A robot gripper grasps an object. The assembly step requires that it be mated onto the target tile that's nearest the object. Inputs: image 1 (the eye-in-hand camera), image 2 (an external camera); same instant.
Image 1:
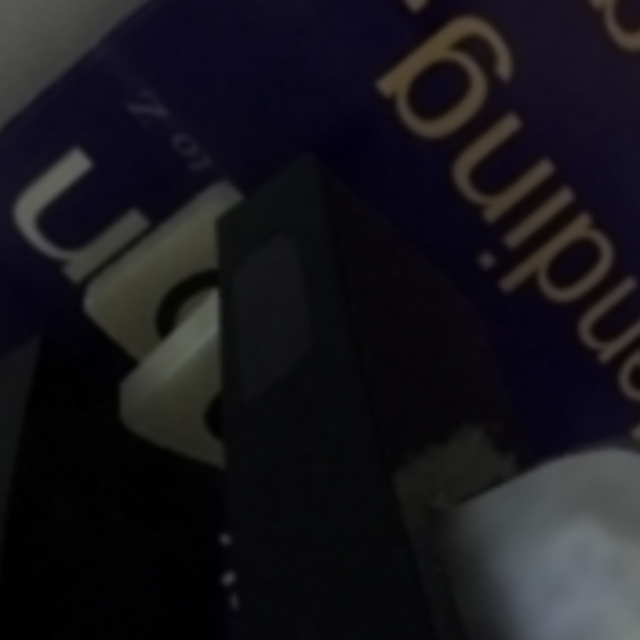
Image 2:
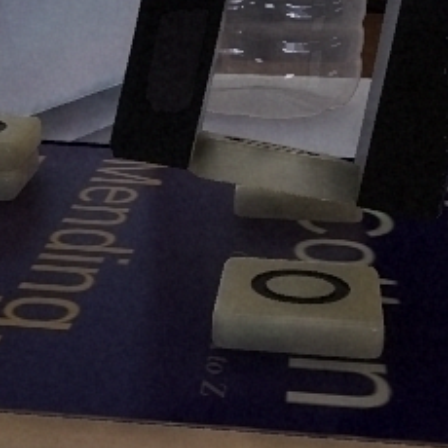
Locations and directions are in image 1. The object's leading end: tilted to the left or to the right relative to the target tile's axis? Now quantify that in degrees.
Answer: Left, 1 degree
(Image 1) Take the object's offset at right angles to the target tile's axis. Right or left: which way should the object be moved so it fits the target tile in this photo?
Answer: left
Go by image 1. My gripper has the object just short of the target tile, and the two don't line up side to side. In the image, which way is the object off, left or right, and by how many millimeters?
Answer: Right, 5 mm
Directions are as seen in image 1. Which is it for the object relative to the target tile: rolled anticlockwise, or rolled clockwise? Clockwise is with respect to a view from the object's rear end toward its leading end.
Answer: Anticlockwise
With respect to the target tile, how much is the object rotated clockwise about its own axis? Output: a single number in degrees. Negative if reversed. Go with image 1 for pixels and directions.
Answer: -13
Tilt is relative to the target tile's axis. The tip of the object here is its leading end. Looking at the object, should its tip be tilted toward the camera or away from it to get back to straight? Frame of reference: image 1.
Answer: away
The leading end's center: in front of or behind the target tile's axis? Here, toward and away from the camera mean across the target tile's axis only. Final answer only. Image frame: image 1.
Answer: In front
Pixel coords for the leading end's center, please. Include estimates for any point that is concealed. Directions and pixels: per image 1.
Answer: [270, 370]
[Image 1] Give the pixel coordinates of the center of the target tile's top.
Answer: [214, 318]
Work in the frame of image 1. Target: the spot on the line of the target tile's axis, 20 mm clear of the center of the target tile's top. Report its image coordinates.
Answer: [218, 451]
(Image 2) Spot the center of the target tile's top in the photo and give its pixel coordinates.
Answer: [299, 286]
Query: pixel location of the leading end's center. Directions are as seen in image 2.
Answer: [264, 182]
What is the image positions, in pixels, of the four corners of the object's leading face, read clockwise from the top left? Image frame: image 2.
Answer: [174, 160], [323, 187], [365, 207], [196, 177]
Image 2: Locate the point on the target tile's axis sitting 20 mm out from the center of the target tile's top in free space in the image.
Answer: [309, 122]
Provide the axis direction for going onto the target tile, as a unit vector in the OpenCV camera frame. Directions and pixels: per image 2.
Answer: [-0.03, 0.96, 0.27]
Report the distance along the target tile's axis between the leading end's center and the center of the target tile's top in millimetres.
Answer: 12 mm
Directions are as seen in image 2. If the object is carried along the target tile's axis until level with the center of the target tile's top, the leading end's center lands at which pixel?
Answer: [260, 279]
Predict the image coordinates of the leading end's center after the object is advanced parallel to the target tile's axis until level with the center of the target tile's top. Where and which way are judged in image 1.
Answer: [260, 299]
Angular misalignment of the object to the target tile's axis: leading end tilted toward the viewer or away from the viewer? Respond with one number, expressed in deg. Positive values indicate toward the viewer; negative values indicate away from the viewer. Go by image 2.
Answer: +13
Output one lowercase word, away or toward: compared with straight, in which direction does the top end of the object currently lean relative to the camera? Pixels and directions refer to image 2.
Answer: away
